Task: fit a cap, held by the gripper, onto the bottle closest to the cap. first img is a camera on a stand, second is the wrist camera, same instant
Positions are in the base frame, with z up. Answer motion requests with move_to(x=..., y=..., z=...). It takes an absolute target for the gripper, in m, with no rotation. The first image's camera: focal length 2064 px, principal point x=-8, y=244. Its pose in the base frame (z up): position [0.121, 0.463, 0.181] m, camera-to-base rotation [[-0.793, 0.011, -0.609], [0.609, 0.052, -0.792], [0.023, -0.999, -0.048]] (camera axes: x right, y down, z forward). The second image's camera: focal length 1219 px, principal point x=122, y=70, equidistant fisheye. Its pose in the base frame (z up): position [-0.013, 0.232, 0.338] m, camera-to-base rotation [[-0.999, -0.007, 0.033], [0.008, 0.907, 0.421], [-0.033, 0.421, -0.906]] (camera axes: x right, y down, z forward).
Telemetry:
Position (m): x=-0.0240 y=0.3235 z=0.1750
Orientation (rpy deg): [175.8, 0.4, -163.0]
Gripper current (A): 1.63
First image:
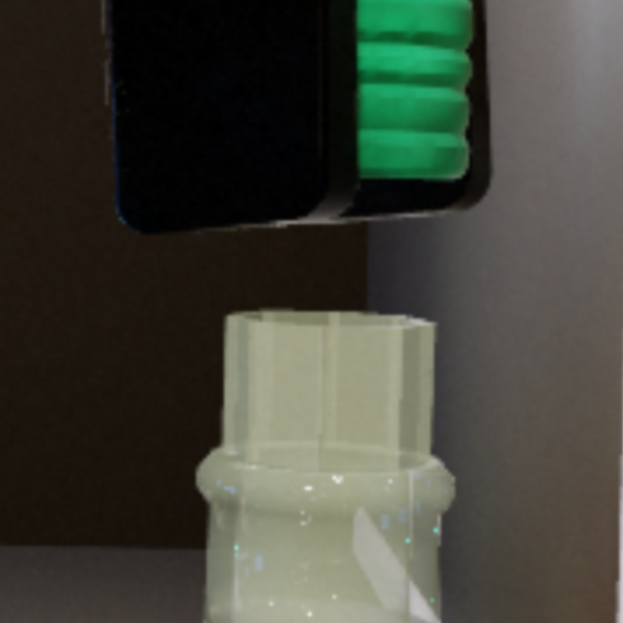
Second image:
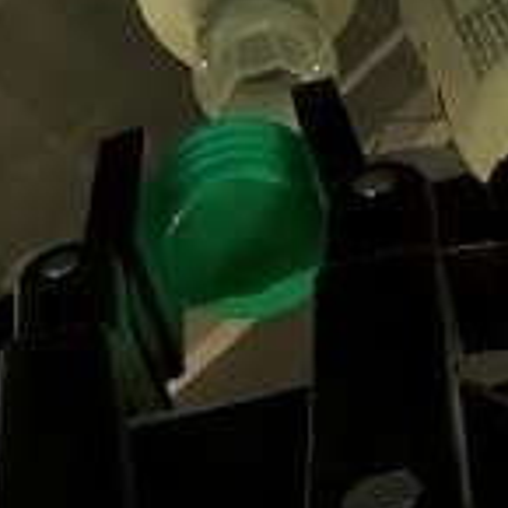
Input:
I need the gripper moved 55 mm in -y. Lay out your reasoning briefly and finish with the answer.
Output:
Now at x=-0.0240 y=0.3235 z=0.1750
Move by x=0.0000 y=-0.0550 z=0.0000
x: -0.0240 + 0.0000 = -0.0240
y: 0.3235 - 0.0550 = 0.2685
z: 0.1750 + 0.0000 = 0.1750
Answer: move_to(x=-0.0240, y=0.2685, z=0.1750)
